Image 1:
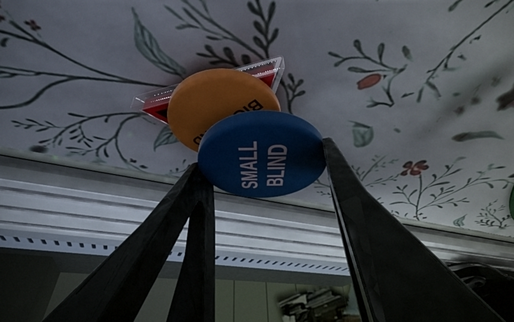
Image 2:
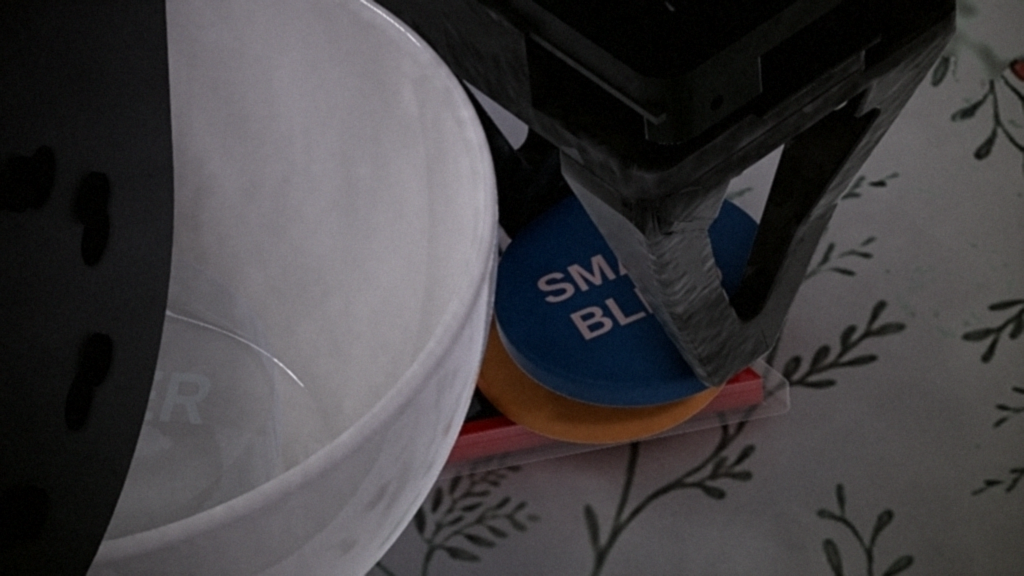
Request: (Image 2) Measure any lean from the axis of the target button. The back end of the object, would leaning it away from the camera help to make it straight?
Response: No
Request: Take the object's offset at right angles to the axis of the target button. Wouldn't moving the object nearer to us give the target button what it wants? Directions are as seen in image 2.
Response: No
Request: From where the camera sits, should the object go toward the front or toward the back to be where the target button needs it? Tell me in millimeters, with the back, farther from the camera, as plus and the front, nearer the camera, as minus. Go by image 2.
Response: +13.7 mm
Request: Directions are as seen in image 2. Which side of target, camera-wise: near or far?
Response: Near.
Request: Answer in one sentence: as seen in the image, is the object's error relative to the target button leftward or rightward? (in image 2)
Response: Its error is rightward.
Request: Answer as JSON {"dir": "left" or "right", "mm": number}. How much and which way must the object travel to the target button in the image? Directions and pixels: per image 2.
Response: {"dir": "left", "mm": 6.4}
